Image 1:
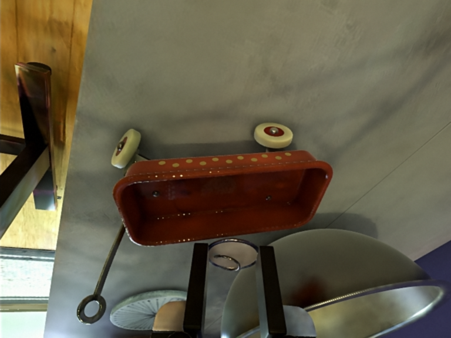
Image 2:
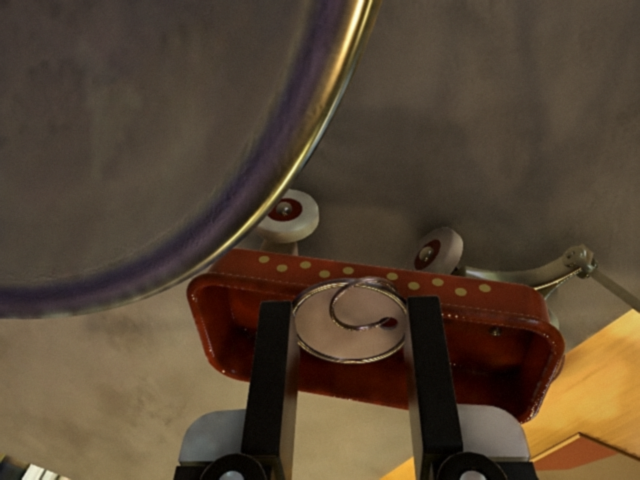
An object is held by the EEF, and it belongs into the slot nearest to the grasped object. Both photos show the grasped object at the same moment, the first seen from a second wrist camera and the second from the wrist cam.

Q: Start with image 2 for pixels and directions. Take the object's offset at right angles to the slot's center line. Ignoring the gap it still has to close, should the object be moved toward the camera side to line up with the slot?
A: No
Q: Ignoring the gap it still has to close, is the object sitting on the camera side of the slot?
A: Yes
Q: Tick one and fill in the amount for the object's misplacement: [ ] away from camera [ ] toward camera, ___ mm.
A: Toward camera, 26.9 mm
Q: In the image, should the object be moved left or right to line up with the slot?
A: Right
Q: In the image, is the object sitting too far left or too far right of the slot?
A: Left
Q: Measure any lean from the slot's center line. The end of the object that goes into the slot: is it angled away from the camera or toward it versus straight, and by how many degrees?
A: Away from the camera, 2°
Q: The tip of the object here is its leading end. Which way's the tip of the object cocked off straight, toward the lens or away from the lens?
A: Away
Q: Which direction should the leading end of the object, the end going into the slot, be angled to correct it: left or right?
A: right
